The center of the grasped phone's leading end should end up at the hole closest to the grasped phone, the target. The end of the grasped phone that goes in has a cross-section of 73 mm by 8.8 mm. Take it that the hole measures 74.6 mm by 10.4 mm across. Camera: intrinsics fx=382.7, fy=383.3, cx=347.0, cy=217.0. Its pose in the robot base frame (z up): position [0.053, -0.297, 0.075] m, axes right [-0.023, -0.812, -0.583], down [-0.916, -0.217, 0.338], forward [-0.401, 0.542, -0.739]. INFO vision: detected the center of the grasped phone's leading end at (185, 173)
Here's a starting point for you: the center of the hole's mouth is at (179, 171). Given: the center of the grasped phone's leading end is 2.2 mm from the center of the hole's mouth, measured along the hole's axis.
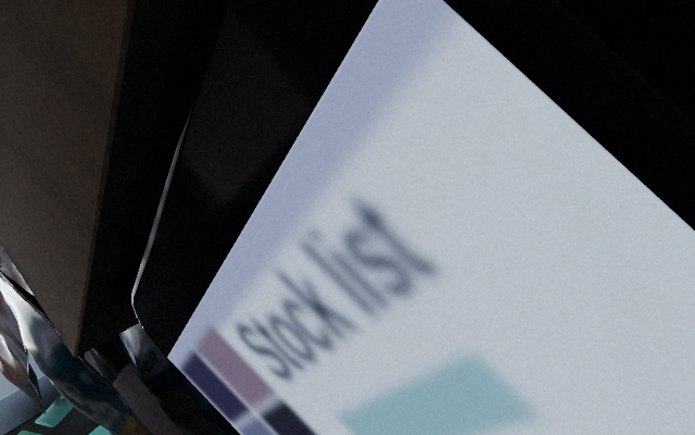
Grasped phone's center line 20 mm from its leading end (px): (300, 288)
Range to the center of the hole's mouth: 5.5 cm
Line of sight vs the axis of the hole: 61 degrees
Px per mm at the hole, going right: 8.0
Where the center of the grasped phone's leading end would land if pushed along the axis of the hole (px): (175, 160)
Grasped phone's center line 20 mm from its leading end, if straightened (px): (284, 301)
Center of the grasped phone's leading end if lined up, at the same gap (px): (188, 184)

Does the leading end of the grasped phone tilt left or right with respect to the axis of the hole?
Left

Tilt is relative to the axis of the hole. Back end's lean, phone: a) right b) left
a

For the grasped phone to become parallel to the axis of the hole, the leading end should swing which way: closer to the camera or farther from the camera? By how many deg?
4 degrees farther

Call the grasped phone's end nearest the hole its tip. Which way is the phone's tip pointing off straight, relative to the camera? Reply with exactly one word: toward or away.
toward

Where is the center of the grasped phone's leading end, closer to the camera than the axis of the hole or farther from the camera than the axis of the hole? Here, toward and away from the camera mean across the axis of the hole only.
Closer

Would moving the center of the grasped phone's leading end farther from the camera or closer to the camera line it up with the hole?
Farther

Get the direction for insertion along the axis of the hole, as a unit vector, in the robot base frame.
[0.64, 0.77, 0.00]

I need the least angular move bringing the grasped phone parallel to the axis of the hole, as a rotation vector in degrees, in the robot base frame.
[-6, 5, 0]

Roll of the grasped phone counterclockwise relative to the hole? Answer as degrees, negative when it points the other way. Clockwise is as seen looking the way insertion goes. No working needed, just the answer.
1

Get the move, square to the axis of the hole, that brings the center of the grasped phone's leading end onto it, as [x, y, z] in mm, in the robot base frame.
[-1.9, 1.6, -1.1]
